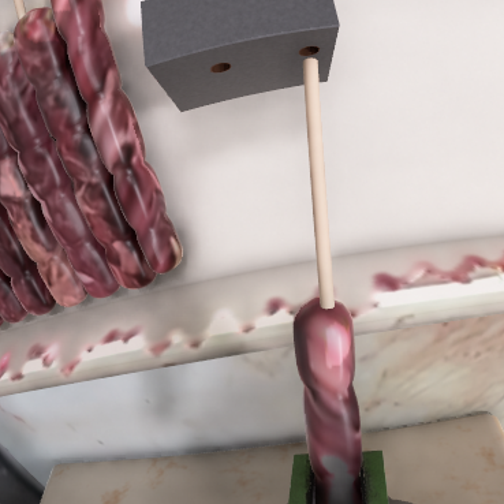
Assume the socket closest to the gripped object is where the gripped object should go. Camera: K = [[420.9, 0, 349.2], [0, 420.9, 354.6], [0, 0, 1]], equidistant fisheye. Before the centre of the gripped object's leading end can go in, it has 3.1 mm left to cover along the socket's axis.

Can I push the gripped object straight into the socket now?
No. Tilt the gripped object's rear end 7° right and 5° closer to the camera, pivoting on its leading end. Then slide it straight in.
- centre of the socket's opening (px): (309, 51)
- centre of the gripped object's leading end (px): (310, 59)
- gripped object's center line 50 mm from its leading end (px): (321, 229)
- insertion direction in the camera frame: [-0.19, -0.95, -0.24]
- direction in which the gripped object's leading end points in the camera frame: [-0.06, -0.94, -0.33]
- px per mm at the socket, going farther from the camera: 1.5
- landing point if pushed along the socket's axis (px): (308, 51)
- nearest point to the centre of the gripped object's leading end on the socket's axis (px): (311, 59)
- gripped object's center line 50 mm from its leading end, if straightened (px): (344, 226)
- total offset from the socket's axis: 0.3 mm
